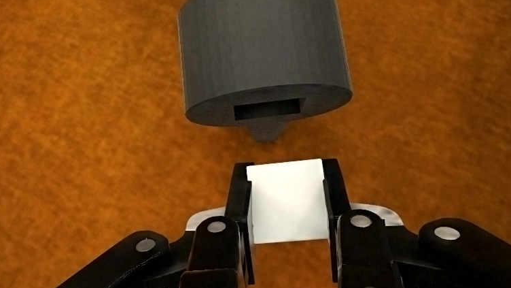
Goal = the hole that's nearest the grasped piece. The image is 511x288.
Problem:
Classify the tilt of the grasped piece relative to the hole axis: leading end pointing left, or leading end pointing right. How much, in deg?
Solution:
Right, 1 degree
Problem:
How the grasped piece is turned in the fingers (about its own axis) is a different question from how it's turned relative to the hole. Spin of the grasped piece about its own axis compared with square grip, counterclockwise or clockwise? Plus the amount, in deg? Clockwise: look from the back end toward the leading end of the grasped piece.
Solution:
0 degrees
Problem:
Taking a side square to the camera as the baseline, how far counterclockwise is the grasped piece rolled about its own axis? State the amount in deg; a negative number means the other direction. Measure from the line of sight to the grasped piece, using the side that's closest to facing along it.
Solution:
+2
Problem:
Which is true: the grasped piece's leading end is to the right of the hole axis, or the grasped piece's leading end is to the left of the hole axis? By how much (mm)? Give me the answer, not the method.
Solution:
Right, 3 mm
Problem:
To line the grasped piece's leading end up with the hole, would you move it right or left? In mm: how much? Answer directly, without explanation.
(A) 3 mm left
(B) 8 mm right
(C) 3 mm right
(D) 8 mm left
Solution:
A
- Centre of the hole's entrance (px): x=267, y=109
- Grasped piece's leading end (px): x=285, y=165
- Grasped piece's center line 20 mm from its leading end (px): x=292, y=225
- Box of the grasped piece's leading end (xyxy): [245, 158, 321, 172]
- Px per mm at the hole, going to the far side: 0.6
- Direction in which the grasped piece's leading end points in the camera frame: [-0.08, -0.96, 0.26]
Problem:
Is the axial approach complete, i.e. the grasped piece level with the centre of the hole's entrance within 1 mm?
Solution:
No
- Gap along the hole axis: 20 mm
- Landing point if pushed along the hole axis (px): x=277, y=110
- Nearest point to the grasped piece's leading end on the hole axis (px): x=275, y=166
